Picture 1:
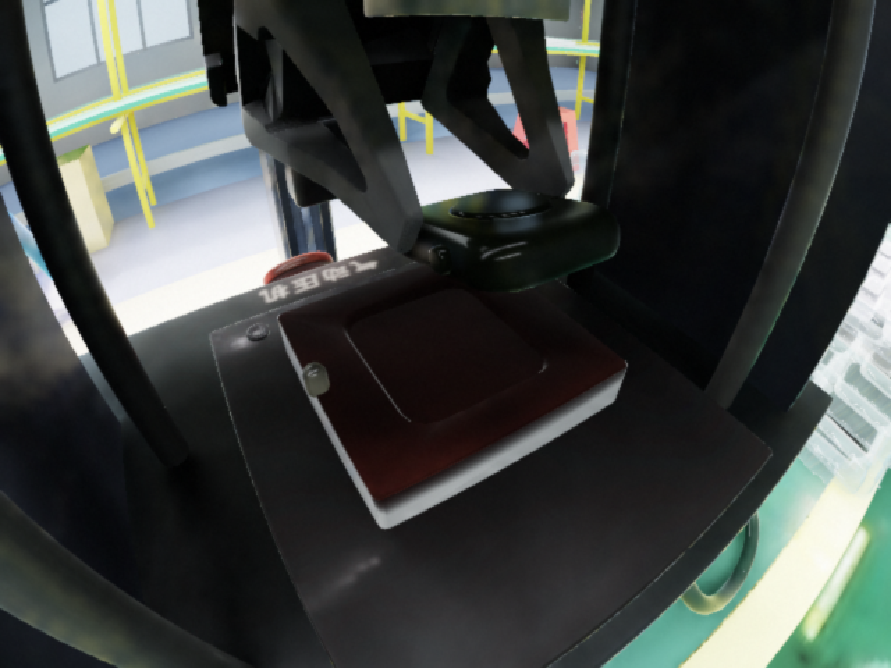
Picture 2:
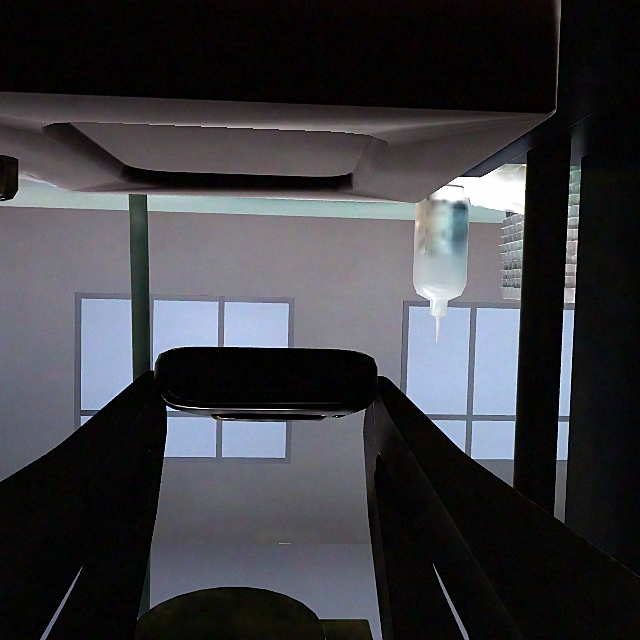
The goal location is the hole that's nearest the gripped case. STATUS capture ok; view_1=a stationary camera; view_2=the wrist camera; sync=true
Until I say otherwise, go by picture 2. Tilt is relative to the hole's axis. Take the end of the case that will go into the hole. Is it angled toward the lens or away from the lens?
Away from the lens
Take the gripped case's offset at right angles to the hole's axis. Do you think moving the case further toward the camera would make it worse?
No
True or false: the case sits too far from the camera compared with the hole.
True
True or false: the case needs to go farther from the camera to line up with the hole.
False
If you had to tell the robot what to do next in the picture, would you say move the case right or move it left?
I'd say move it left.
